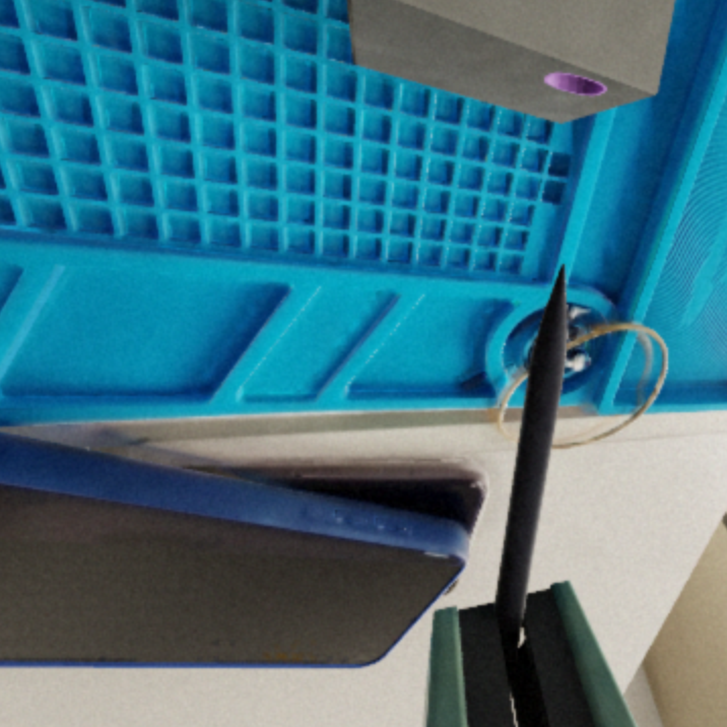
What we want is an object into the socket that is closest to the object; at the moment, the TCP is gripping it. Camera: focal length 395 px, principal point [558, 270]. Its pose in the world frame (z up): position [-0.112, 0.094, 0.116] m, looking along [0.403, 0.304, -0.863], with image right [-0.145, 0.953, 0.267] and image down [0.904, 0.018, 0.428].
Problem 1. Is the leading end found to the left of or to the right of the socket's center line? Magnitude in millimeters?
2.8 mm right

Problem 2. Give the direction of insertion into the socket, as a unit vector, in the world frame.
[-0.96, 0.10, -0.26]

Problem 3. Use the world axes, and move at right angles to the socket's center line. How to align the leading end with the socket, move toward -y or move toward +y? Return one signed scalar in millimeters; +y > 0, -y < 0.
-3.2

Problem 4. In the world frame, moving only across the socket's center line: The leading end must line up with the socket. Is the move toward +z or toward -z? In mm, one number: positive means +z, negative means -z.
0.6

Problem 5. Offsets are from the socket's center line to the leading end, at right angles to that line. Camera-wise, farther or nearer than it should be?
Farther

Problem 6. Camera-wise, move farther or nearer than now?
Nearer

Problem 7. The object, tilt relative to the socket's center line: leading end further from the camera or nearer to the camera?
nearer

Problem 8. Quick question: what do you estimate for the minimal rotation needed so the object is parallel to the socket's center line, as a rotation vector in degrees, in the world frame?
[0, -4, -2]

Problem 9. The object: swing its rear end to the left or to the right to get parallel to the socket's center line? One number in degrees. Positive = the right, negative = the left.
-1
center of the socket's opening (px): [575, 84]
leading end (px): [563, 264]
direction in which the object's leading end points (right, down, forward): [0.15, -0.97, -0.21]
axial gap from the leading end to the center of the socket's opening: 28.1 mm
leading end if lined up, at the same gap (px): [546, 262]
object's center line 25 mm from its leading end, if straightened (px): [540, 402]
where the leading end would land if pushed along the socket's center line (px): [592, 91]
